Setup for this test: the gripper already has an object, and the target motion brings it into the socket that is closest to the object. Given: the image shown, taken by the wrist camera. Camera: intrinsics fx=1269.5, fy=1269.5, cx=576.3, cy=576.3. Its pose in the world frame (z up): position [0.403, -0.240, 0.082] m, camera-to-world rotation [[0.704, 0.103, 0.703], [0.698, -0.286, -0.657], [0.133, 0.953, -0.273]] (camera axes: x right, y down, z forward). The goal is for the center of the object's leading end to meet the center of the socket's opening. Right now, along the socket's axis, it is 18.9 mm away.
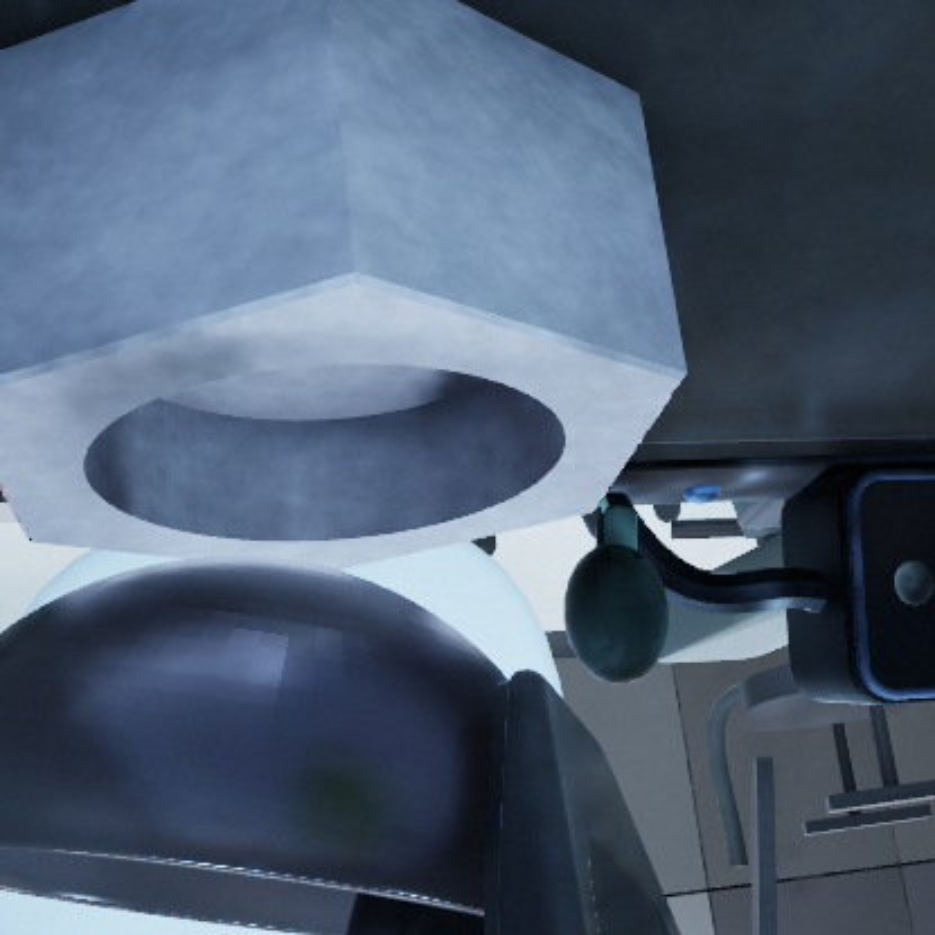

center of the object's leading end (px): [302, 576]
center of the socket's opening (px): [334, 467]
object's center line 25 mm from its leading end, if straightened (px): [326, 888]
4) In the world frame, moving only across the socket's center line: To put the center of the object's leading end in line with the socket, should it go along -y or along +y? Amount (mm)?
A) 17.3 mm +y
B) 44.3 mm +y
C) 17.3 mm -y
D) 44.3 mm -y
C
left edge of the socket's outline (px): [88, 482]
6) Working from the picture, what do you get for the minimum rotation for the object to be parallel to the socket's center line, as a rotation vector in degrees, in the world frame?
[-7, 13, 0]
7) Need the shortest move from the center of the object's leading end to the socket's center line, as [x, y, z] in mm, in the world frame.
[16.7, -17.3, 0.0]
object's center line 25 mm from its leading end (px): [240, 887]
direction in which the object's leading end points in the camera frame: [0.11, -0.93, 0.35]
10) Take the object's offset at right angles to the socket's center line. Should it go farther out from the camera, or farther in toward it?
Farther out from the camera, 23.8 mm.
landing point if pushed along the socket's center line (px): [285, 365]
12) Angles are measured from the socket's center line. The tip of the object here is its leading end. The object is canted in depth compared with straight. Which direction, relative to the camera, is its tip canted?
Away from the camera
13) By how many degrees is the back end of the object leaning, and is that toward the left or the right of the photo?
14°, toward the left.
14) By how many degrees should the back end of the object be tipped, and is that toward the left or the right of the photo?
14°, toward the right.
